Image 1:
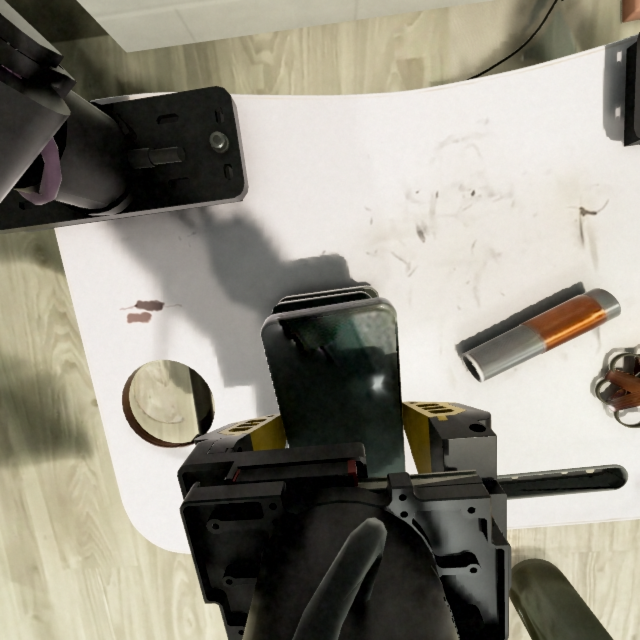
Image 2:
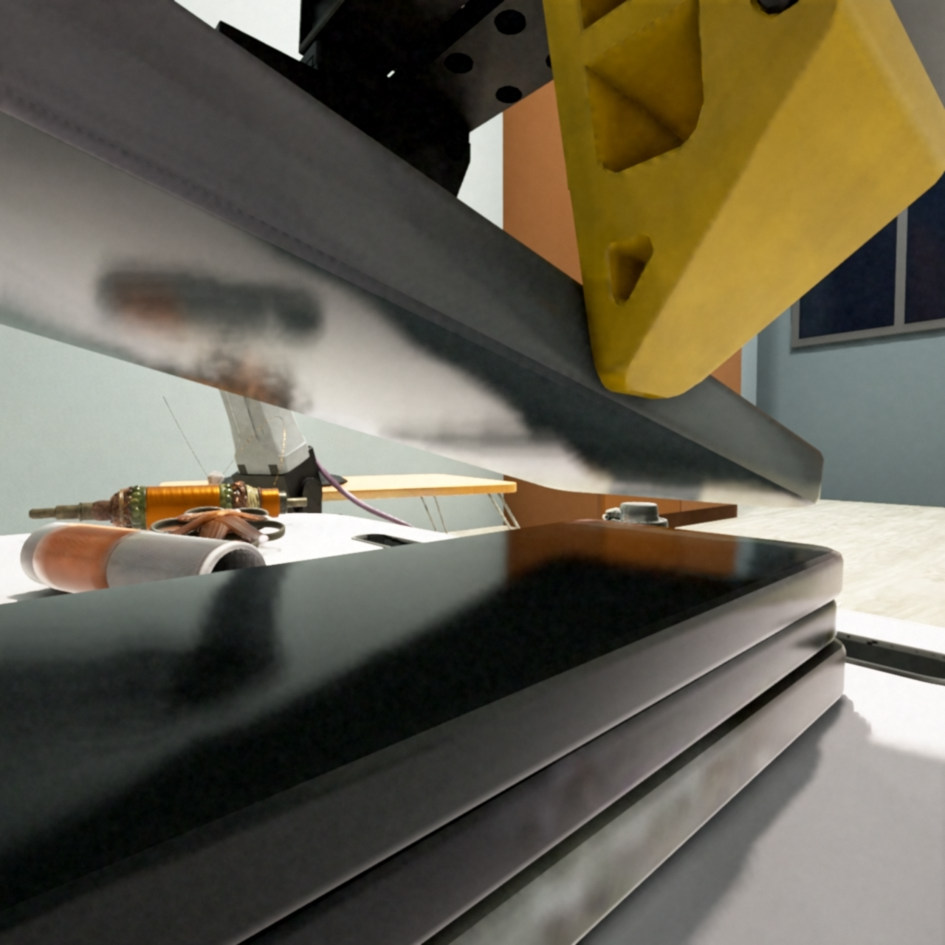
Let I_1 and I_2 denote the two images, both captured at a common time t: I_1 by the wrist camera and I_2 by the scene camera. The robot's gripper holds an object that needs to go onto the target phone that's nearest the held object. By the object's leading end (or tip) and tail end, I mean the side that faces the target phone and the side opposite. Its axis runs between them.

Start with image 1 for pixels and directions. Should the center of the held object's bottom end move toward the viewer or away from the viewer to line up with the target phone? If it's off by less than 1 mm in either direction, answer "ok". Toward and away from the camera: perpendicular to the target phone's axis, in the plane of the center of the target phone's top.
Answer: away
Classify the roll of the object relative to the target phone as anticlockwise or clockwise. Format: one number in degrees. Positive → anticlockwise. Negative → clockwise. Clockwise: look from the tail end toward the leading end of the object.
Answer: -1
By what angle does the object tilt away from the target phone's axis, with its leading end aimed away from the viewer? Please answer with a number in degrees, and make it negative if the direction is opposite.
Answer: -14
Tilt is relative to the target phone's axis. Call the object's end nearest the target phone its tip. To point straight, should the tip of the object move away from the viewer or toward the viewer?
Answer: away
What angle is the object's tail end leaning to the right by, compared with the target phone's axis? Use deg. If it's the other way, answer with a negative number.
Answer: 1
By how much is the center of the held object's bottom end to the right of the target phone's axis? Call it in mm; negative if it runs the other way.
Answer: 3
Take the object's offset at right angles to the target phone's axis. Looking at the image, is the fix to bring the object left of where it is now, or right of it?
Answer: The fix is to bring it left.
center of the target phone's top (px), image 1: [336, 402]
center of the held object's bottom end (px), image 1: [342, 413]
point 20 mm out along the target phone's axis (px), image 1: [337, 415]
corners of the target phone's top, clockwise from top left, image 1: [269, 306], [371, 290], [398, 492], [305, 502]
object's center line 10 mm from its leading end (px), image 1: [342, 423]
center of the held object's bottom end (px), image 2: [443, 421]
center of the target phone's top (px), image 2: [480, 575]
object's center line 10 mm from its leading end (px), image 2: [454, 366]
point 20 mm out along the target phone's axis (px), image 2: [479, 461]
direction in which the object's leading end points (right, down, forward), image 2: [-0.18, 0.98, -0.11]
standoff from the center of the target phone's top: 27 mm
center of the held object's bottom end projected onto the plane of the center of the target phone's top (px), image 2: [444, 576]
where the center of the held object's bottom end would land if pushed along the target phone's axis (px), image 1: [341, 396]
